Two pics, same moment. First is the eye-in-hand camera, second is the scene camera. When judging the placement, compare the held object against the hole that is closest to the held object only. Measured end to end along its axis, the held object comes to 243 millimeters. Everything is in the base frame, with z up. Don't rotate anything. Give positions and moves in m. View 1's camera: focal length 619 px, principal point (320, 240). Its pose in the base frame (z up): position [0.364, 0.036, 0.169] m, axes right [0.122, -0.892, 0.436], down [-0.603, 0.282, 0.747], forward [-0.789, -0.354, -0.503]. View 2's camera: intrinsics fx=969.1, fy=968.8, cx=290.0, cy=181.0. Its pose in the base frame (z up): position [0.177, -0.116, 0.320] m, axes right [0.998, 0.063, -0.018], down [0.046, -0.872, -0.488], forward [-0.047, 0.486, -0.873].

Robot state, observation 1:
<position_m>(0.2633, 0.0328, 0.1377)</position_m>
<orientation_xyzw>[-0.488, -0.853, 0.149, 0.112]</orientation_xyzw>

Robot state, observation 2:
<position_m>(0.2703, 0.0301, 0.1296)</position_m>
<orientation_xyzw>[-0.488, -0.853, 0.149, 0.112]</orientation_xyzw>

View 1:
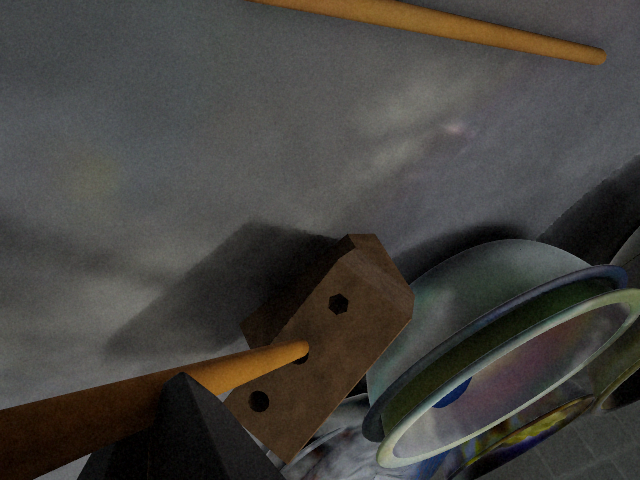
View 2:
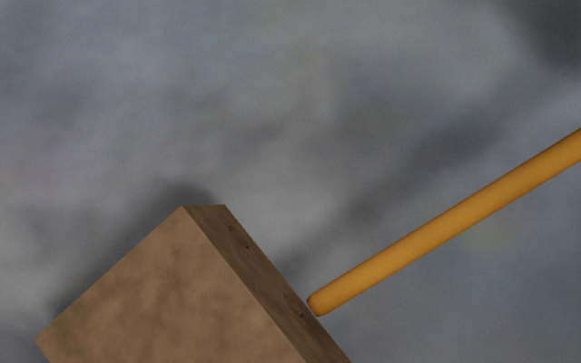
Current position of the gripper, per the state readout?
(0.2703, 0.0301, 0.1296)
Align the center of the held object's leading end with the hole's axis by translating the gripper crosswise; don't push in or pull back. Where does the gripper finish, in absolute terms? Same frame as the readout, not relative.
(0.2678, 0.0323, 0.1309)
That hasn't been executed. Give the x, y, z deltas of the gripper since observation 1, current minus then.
(0.0070, -0.0027, -0.0081)
